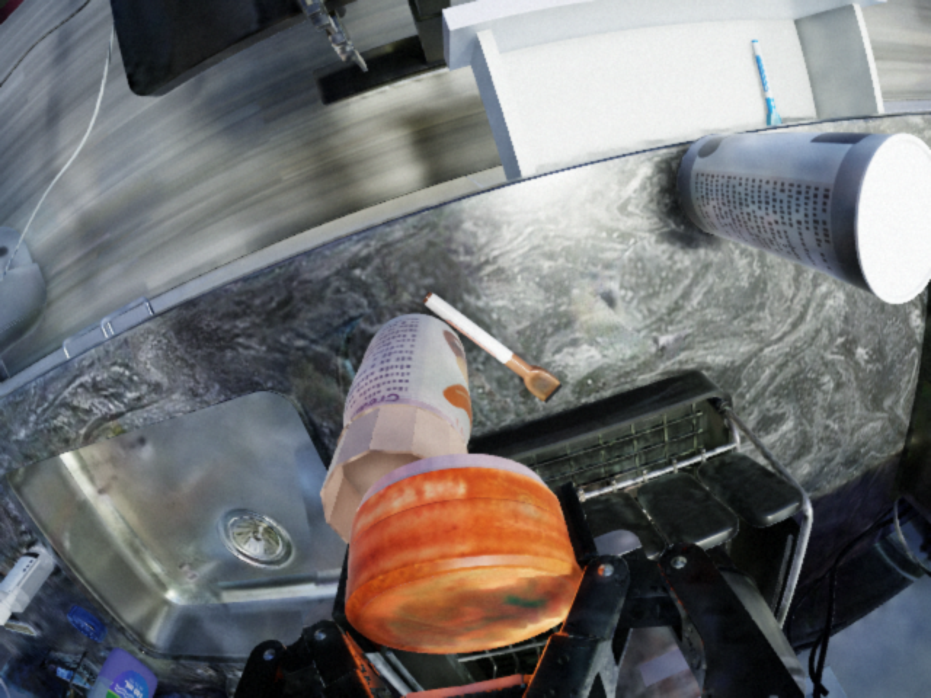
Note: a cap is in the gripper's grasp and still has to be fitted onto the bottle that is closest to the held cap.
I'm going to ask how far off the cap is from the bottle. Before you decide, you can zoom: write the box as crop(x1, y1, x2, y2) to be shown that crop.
crop(210, 180, 690, 660)
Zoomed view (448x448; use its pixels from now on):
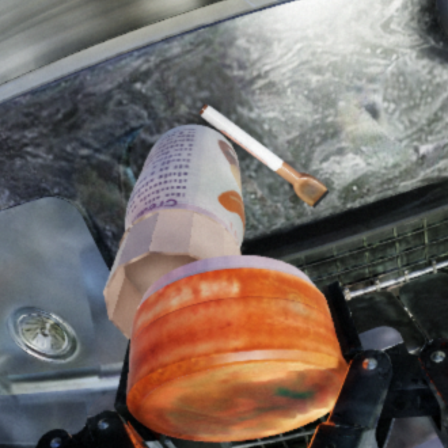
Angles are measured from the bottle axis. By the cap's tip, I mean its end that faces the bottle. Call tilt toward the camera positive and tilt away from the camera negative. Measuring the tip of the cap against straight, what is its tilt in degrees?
+13.2°
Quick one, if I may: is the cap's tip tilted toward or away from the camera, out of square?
Toward
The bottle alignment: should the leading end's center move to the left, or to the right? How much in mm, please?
left, 22.9 mm
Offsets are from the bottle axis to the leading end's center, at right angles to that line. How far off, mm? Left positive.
-22.9 mm
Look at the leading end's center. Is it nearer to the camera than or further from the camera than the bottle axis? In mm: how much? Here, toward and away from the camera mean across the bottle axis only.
nearer, 25.8 mm
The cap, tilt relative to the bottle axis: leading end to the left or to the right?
left
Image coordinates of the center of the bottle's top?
(172, 308)
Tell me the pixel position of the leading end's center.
(229, 314)
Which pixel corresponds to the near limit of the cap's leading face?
(241, 253)
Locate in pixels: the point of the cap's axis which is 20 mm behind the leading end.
(235, 361)
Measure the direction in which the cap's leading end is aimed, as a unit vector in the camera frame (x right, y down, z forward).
[-0.12, -0.58, 0.81]
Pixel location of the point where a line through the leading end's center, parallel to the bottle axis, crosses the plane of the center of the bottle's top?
(228, 267)
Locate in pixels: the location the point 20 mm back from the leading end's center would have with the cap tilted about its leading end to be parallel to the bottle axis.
(229, 353)
